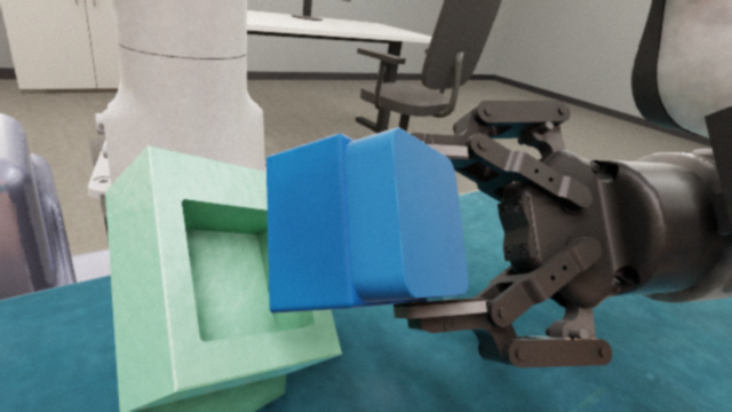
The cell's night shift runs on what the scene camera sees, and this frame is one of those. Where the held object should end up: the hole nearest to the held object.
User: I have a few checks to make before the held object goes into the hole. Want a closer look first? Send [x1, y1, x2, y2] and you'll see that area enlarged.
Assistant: [70, 22, 460, 412]
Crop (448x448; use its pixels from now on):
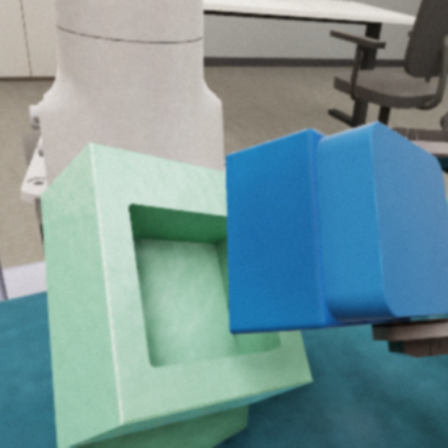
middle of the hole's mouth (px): (210, 280)
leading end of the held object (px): (284, 247)
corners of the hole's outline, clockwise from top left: (127, 203), (252, 219), (282, 349), (150, 368)
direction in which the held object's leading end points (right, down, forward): [-0.84, 0.17, 0.51]
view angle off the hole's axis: 42°
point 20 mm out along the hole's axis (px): (238, 264)
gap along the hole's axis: 39.3 mm
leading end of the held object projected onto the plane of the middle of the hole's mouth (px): (225, 281)
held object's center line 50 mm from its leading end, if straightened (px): (379, 193)

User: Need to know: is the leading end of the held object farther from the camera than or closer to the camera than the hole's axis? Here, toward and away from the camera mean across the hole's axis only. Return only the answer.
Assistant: farther

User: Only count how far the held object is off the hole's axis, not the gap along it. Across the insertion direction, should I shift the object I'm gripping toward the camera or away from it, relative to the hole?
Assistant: I should shift it toward the camera.

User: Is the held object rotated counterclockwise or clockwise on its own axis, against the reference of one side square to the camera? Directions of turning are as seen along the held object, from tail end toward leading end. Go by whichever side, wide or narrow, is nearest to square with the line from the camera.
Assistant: clockwise

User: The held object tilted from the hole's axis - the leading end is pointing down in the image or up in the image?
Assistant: up

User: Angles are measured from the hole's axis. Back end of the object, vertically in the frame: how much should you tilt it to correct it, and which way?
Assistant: 16°, up
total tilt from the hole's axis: 16°
